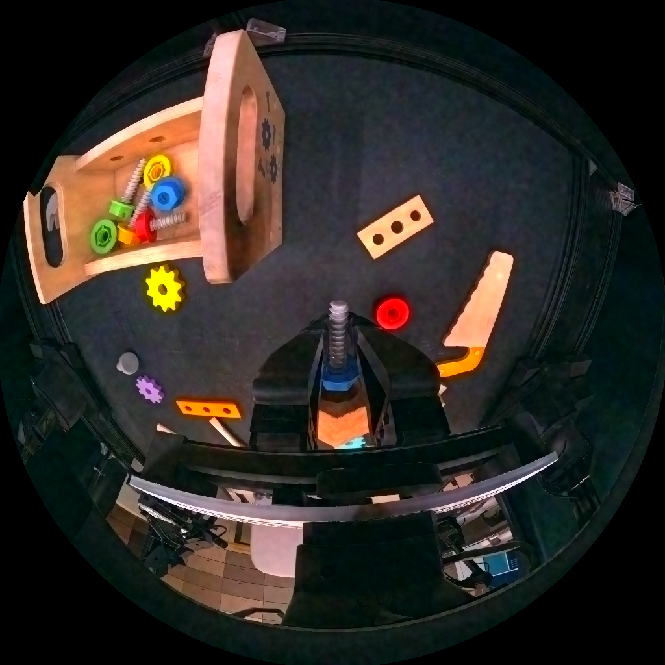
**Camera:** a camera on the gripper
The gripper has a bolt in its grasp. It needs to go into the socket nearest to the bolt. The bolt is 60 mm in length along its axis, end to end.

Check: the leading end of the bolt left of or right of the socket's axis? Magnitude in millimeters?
0 mm
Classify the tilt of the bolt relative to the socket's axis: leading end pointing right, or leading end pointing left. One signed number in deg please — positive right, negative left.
0
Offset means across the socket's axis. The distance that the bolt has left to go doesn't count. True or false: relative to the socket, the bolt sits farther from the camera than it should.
False
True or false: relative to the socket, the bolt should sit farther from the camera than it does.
True
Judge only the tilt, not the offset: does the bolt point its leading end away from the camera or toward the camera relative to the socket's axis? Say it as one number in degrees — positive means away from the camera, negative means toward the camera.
0
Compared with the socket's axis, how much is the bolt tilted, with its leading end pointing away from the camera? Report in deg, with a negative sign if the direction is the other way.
0
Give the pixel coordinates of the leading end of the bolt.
(337, 379)
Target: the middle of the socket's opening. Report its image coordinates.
(337, 385)
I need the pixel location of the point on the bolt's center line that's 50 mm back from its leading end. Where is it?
(338, 318)
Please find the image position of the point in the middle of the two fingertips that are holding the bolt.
(338, 318)
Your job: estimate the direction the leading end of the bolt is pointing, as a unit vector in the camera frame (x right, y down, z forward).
[-0.01, 0.86, 0.51]
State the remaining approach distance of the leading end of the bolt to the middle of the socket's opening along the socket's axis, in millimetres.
9 mm
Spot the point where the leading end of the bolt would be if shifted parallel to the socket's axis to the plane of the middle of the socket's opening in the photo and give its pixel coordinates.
(337, 388)
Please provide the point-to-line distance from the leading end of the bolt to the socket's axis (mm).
3 mm
